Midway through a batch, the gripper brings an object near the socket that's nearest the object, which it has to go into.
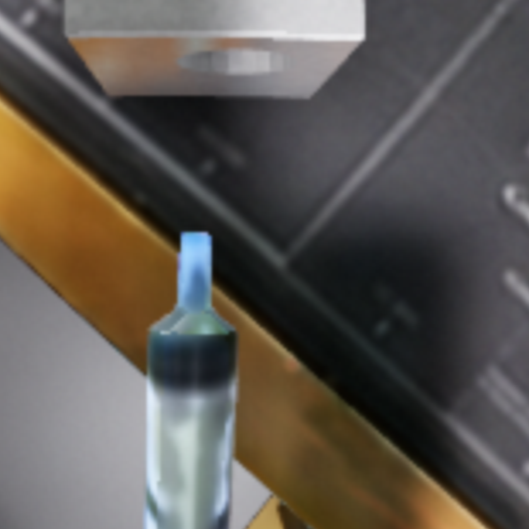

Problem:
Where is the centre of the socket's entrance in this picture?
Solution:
[237, 62]
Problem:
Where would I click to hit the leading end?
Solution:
[195, 232]
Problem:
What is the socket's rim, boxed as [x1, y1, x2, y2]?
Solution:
[176, 49, 299, 73]
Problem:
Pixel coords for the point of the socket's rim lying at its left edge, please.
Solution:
[176, 62]
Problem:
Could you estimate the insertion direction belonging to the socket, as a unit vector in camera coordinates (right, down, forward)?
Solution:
[0.01, -1.00, -0.10]
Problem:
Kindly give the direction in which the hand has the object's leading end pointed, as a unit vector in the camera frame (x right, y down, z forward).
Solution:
[0.02, -0.99, -0.10]
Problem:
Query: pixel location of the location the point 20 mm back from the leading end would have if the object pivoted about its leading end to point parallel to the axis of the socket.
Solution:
[193, 391]
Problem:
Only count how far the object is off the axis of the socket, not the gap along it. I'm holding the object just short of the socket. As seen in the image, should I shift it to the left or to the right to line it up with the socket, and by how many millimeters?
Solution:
To the right, 5 mm
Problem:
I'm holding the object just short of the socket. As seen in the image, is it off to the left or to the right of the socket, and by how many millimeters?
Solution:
To the left, 5 mm
